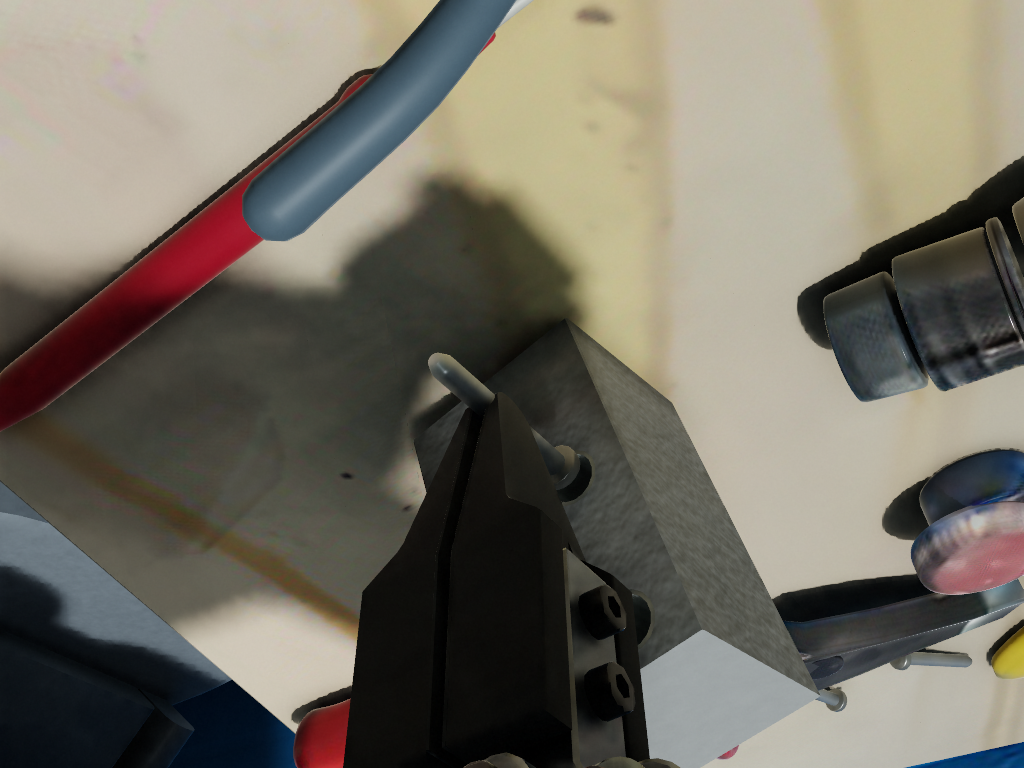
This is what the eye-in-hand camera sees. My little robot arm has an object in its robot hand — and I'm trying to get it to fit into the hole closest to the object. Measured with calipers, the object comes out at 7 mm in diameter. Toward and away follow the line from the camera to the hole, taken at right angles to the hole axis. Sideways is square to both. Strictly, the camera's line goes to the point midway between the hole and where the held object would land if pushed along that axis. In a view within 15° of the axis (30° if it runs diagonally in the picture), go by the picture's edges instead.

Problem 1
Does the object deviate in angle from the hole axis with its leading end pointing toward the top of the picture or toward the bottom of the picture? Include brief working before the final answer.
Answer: Leading end at [565, 473]
30 mm back along its center line: [442, 366]
If it were straight, that would be at [435, 390]
The difference has a component of 23.5 px toward the top of the picture
At about 7.29 px/mm, that's 23.5 / 7.29 = 3.2 mm
Its back end leans asin(3.2 / 30) = 6° that way, so its leading end points toward the bottom of the picture
Answer: down

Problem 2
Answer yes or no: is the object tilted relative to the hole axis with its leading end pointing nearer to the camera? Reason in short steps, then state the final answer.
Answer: If it were straight, the object would be seen about 44° from end-on
It's seen about 49° from end-on
Its back end leans 49 - 44 = 5° further from the camera, so its leading end points nearer to the camera
Answer: yes

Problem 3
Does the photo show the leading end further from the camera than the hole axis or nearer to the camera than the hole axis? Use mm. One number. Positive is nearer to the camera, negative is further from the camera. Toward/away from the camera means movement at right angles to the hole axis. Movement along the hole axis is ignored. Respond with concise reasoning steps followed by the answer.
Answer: Leading end at [565, 473], hole at [570, 477]
Gap along the axis ≈ 2.2 mm
Pushed straight in, it lands at [573, 479]
Its miss has a component of 3.3 px nearer to the camera
Scale that way ≈ 4.63 px/mm
Offset = 3.3 / 4.63 = 0.7 mm
Answer: 0.7
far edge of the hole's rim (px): [555, 467]
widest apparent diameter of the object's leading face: 44 px
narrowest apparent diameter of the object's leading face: 29 px
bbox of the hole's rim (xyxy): [550, 454, 591, 501]
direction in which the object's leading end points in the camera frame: [0.60, 0.54, 0.59]
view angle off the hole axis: 44°
